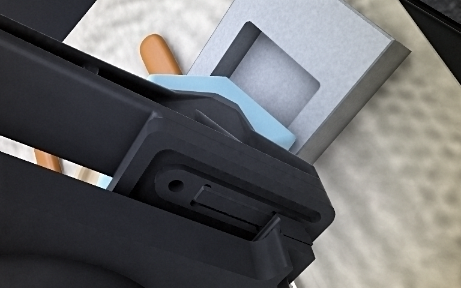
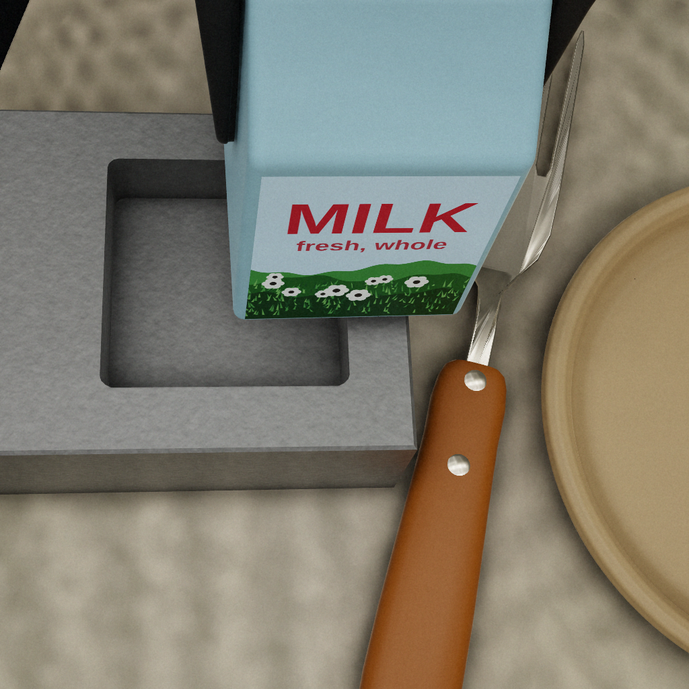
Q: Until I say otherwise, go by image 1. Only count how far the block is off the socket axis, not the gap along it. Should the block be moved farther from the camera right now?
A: No
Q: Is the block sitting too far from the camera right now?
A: Yes
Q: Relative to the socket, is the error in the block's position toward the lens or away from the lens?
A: Away from the lens
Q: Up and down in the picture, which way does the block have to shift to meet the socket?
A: Up
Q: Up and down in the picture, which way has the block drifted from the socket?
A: Down
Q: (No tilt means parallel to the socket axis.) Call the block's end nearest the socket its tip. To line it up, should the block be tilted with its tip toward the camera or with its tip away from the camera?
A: Tilt it 2.3° with its tip toward the camera.
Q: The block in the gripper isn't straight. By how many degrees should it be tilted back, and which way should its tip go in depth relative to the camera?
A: 2.3°, tip toward the camera
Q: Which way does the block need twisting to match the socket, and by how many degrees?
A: Clockwise, 2.4°
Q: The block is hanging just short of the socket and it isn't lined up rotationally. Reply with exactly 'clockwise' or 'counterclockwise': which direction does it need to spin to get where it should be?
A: clockwise
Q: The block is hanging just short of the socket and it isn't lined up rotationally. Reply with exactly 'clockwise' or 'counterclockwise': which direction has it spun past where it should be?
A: counterclockwise
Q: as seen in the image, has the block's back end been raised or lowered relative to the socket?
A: it's been lowered.
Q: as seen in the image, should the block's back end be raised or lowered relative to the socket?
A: it should be raised.
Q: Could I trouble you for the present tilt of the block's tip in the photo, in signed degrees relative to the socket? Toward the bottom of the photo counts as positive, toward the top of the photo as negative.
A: -4.4°
